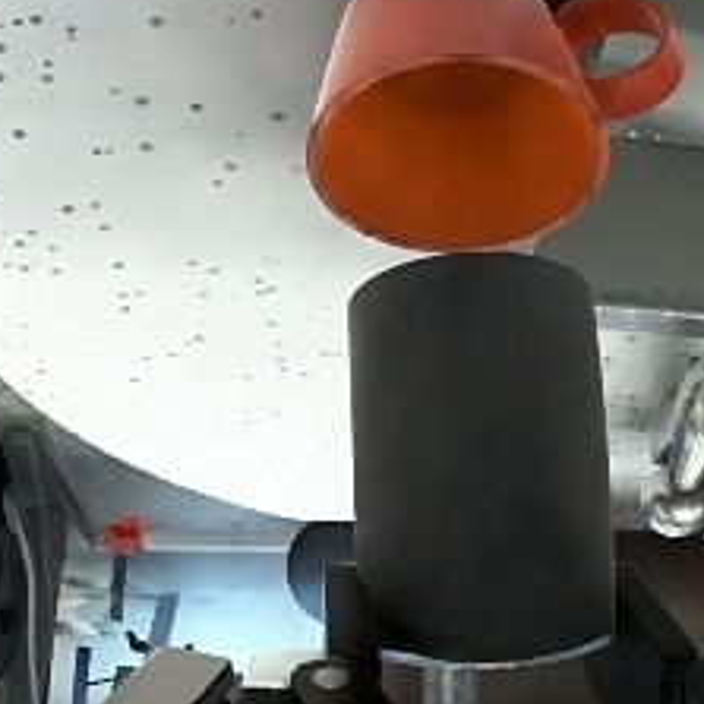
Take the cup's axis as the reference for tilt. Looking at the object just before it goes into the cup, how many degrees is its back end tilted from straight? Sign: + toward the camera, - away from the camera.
-11.4°
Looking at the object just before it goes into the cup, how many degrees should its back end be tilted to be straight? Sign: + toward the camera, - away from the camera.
+11.4°
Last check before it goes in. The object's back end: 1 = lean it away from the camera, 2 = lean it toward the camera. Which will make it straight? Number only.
2
